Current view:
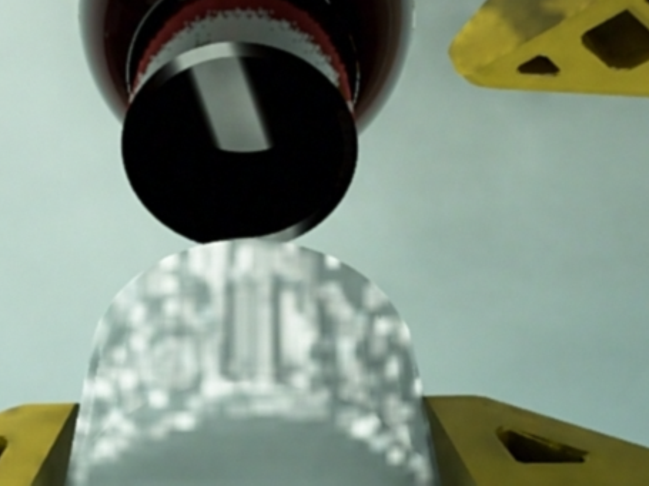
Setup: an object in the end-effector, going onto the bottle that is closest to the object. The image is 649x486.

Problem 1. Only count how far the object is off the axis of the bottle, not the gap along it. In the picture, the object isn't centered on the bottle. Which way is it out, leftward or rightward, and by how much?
Rightward, 2.0 mm
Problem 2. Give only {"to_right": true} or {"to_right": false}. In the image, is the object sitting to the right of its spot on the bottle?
{"to_right": true}
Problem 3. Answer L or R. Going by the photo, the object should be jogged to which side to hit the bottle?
L
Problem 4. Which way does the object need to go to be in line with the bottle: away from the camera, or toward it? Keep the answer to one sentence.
It needs to go toward the camera.
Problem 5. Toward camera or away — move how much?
10.4 mm toward the camera.
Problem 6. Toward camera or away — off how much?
10.4 mm away from the camera.
